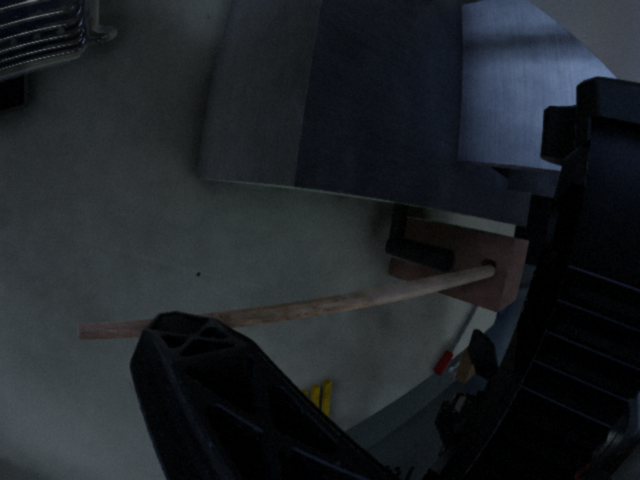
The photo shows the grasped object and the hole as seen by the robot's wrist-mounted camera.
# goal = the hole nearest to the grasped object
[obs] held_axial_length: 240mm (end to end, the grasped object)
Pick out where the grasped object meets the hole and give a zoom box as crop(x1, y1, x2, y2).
crop(450, 220, 550, 320)
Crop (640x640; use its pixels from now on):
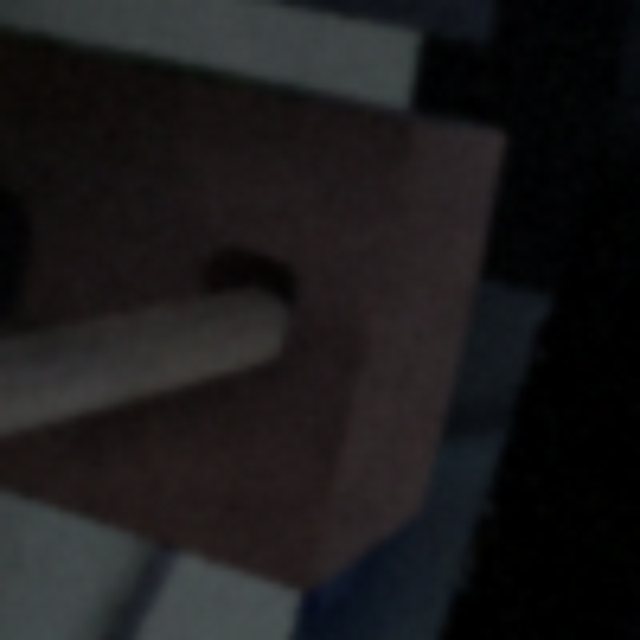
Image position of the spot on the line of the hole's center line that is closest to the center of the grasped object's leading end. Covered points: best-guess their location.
(231, 305)
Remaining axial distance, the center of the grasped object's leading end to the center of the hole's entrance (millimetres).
Can't tell exactly from this far: probably 0 to 12 mm. A closer look would settle it.
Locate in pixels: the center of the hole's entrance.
(244, 302)
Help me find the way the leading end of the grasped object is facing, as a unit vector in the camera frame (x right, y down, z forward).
[0.82, -0.01, 0.57]
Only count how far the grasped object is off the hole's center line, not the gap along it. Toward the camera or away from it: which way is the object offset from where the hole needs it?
Toward
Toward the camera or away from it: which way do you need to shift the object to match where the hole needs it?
Away
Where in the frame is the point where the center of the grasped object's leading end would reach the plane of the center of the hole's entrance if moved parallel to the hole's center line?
(270, 320)
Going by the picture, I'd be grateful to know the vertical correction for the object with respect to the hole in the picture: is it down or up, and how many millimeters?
Up, 2.9 mm
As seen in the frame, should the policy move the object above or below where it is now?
Above
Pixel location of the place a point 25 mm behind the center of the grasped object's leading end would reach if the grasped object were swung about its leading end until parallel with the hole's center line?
(190, 340)
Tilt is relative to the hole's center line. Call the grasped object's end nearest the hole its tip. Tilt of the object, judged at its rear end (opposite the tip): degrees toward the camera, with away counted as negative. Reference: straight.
-5°
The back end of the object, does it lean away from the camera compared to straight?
Yes
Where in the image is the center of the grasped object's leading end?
(258, 323)
